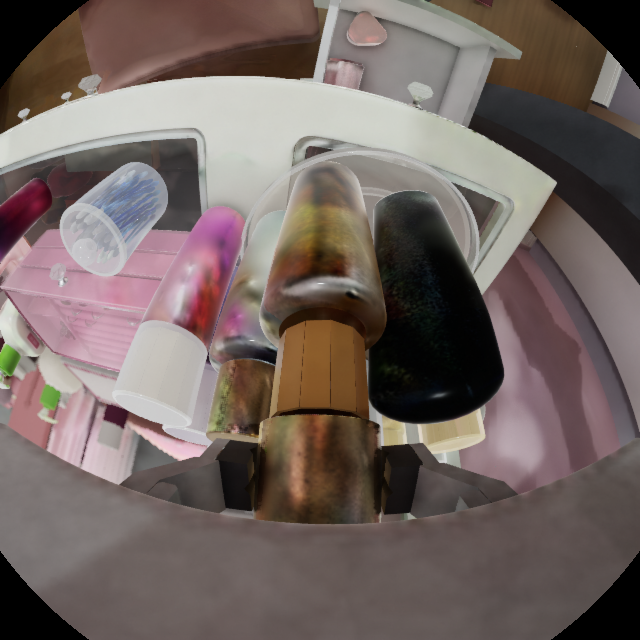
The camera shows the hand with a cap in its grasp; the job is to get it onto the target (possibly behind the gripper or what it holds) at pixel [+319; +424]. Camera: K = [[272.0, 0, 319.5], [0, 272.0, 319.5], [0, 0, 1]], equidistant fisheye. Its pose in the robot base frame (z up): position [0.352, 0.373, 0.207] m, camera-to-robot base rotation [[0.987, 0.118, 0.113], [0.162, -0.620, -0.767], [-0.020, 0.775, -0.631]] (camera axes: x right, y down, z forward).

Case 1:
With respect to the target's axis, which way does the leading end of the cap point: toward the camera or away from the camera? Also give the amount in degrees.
Toward, 5 degrees

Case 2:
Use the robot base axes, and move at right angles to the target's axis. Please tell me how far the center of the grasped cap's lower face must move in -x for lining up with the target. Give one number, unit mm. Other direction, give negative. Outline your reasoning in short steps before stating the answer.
Move right ≈ -0.2 mm, along [0.99, 0.16, 0.00]
Move away from the camera ≈ 1.5 mm, along [0.16, -0.99, 0.00]
x: -0.2 × 0.99 + 1.5 × 0.16 = 0.0 mm
=> 0.0

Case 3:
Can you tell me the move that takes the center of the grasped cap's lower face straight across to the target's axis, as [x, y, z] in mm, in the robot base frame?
[0.0, -1.5, 0.0]
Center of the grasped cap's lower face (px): (320, 429)
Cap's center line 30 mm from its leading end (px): (317, 517)
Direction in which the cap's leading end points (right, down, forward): [0.03, -0.82, 0.57]
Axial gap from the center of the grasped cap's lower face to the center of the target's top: 2.1 mm
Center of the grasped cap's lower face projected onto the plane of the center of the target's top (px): (320, 423)
